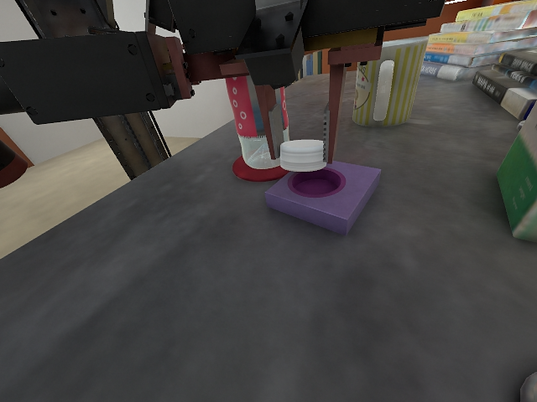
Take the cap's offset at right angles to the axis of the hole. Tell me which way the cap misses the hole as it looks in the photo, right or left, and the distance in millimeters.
Left, 10.6 millimeters
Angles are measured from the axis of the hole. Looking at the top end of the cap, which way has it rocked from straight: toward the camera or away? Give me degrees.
Away from the camera, 12°
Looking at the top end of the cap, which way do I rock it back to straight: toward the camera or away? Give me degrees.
Toward the camera, 12°
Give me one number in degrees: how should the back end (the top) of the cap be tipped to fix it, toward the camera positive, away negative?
+12°
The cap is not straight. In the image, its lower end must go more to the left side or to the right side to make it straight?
right
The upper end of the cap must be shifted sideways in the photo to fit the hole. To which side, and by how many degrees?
Left, 3°
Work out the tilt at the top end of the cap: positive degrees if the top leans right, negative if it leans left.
+3°
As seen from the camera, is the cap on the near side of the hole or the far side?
far
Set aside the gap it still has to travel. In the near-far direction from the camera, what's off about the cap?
It's too far from the camera.
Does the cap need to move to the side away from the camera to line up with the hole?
No
